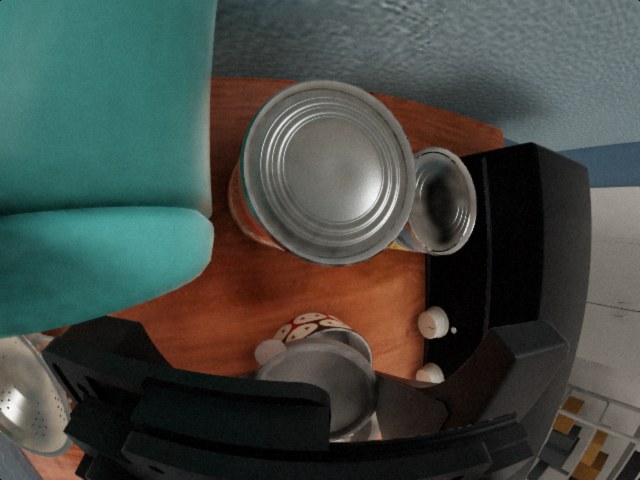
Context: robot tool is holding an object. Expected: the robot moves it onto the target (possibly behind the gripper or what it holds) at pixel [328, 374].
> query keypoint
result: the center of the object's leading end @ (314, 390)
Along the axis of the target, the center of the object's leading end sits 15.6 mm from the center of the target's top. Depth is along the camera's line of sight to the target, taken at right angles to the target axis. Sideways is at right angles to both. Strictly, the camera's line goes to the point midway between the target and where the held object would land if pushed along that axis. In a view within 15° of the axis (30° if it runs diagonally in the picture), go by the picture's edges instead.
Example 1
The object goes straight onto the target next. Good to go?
No. Swing the object's tail end 19° to the right and 12° away from the viewer, pivoting on its leading end. Shift the object 12 mm to the right and 8 mm away from the viewer. Then slide it straight on.

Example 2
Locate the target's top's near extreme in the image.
(302, 338)

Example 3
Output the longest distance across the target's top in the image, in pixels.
101

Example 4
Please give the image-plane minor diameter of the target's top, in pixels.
79

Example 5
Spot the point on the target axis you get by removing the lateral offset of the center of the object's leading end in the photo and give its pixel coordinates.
(339, 387)

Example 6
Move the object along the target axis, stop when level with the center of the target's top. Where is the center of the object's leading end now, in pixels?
(305, 377)
